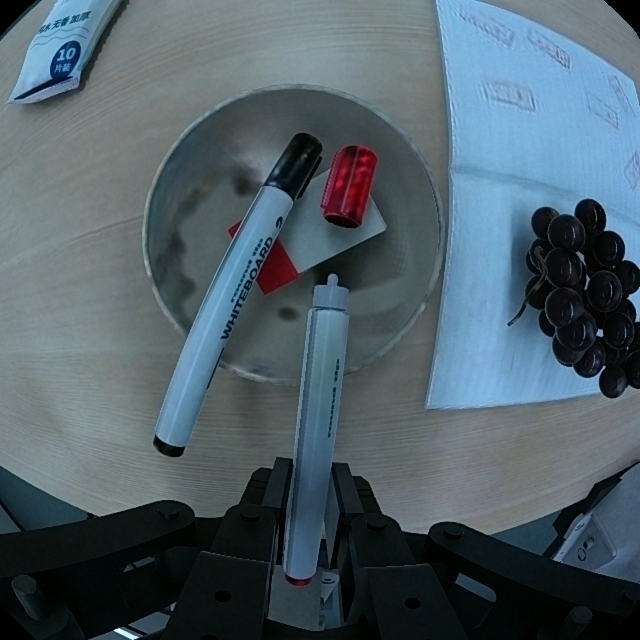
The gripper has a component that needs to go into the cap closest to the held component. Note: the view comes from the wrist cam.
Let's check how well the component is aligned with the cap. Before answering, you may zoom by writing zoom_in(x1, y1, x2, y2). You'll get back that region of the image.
zoom_in(220, 160, 460, 400)
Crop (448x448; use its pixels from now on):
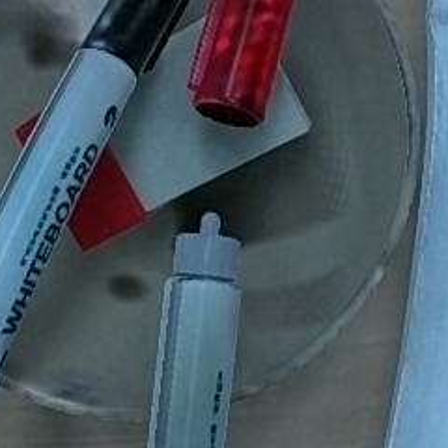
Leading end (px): (211, 212)
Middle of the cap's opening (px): (227, 115)
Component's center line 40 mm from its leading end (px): (187, 434)
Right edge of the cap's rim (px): (258, 124)
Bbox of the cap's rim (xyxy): [196, 103, 258, 127]
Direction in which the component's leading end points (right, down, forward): [0.11, -0.99, 0.05]
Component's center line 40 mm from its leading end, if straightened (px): (156, 423)
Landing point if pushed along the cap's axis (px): (238, 107)
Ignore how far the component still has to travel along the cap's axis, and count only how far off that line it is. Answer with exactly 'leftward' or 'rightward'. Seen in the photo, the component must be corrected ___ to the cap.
leftward
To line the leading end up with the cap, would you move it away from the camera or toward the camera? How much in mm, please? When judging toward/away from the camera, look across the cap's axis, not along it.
Away, 7 mm
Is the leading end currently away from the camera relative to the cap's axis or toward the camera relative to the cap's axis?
Toward
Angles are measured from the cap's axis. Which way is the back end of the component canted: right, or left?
It's canted right.
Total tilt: 10°
